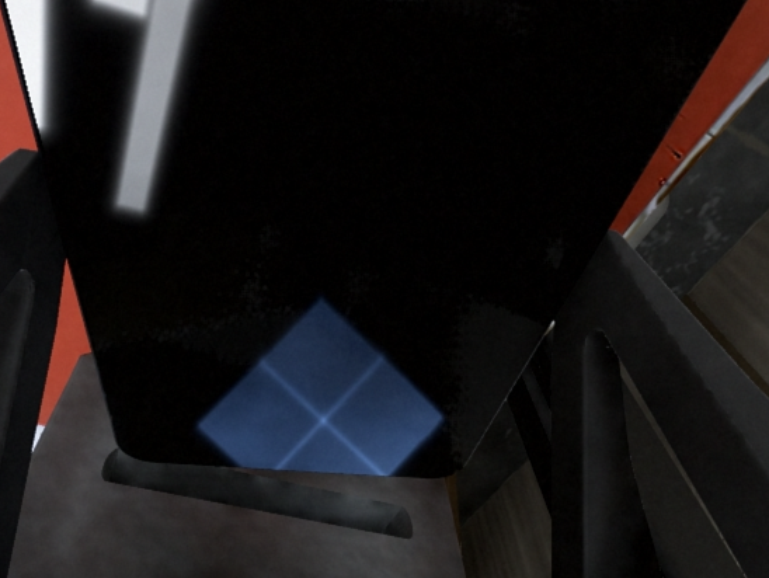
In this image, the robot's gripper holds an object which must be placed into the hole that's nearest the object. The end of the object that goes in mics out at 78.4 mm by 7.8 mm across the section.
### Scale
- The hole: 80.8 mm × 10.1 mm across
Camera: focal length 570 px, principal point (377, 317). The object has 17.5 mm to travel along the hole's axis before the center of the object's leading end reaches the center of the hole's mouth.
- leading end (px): (297, 460)
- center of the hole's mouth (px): (272, 495)
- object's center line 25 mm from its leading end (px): (307, 398)
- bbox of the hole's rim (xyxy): [98, 444, 414, 540]
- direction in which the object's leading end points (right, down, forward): [-0.19, 0.68, 0.71]
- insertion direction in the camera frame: [-0.43, 0.74, 0.52]
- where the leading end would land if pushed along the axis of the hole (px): (272, 502)
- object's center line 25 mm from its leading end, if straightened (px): (339, 388)
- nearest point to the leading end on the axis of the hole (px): (296, 453)
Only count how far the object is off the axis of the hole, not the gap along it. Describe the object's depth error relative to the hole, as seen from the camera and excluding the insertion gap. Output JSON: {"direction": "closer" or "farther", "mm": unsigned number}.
{"direction": "closer", "mm": 2}
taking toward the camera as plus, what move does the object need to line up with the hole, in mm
-2 mm
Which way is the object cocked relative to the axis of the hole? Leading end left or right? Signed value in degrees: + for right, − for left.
10
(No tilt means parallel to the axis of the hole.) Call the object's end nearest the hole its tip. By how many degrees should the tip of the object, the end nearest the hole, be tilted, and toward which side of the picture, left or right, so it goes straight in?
10° to the left
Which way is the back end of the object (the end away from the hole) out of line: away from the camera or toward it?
Toward it
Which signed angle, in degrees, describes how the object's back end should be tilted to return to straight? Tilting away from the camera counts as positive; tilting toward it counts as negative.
+15°
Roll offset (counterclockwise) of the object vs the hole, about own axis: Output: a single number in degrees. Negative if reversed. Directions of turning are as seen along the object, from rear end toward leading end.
0
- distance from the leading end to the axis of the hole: 2 mm
